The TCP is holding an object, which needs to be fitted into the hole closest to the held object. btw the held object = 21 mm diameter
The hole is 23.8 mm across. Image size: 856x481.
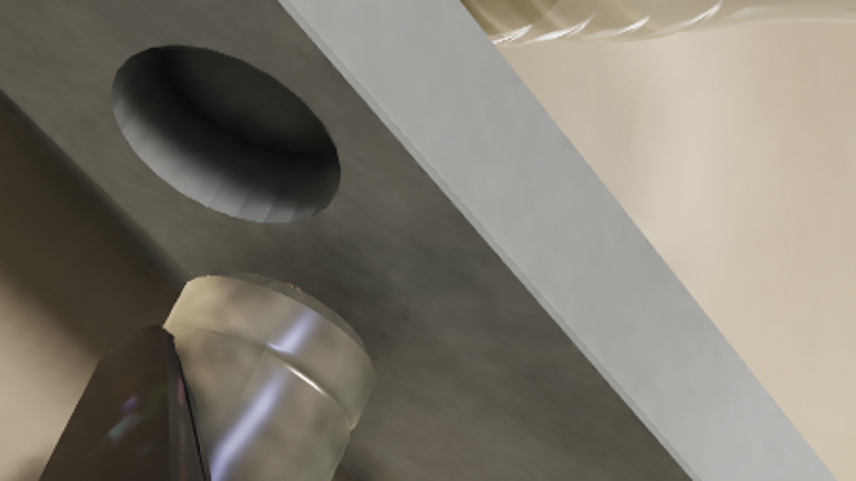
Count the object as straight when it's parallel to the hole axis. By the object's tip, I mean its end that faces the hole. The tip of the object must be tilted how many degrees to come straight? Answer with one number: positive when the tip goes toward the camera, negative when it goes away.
-7°
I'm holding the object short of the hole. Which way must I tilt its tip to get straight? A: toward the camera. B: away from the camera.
B
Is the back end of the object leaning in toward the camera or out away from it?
away
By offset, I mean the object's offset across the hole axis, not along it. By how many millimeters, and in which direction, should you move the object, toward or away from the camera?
12.9 mm toward the camera
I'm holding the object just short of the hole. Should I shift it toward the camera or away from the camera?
I should shift it toward the camera.
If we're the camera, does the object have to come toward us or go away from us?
toward us
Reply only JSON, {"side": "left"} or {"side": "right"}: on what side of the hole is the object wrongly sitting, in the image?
{"side": "right"}
